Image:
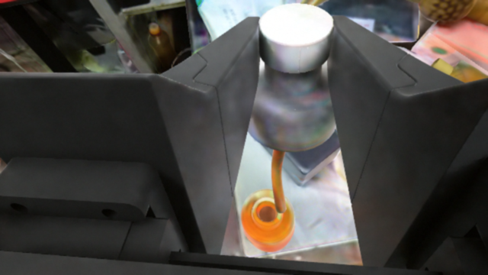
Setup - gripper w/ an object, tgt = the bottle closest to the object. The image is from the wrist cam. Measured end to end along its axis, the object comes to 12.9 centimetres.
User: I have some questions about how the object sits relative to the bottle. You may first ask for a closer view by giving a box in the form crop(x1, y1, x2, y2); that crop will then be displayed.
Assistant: crop(230, 160, 330, 260)
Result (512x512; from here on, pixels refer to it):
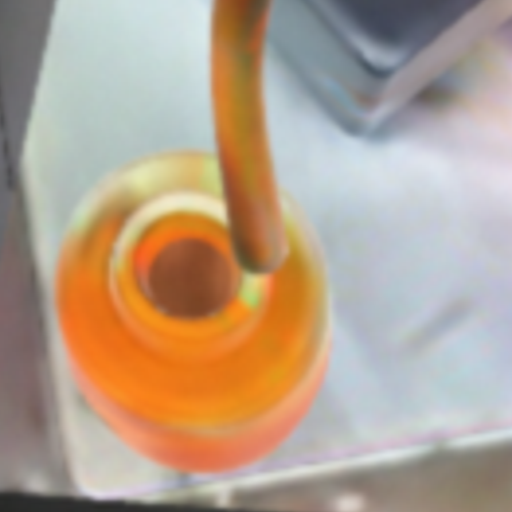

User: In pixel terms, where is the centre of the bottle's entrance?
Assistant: (188, 263)

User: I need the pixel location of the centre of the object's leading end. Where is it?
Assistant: (259, 252)

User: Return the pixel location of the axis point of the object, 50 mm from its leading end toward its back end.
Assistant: (271, 27)

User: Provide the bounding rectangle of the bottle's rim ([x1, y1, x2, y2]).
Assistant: [135, 210, 241, 317]

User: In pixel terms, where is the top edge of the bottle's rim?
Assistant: (187, 209)

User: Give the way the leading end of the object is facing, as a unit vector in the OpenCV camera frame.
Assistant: [0.07, 0.61, 0.79]

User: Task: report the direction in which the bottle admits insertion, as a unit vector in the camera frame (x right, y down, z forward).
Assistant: [0.09, 0.38, 0.92]

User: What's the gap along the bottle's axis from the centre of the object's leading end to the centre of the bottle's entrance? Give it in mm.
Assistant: Hard to tell from nearly end-on: probably 10 to 33 mm. A side view would help.

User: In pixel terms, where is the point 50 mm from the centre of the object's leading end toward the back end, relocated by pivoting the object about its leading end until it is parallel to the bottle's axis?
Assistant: (270, 160)

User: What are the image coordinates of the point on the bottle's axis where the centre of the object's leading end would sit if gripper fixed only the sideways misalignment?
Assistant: (184, 229)

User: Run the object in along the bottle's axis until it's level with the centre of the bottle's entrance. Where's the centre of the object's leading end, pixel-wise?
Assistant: (255, 284)

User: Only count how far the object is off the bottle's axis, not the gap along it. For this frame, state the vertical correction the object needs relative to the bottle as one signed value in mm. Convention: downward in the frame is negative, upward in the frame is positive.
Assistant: +2.9 mm

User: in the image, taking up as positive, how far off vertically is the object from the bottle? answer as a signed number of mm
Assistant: -2.9 mm

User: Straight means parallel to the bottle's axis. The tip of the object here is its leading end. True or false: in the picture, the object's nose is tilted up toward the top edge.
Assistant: False
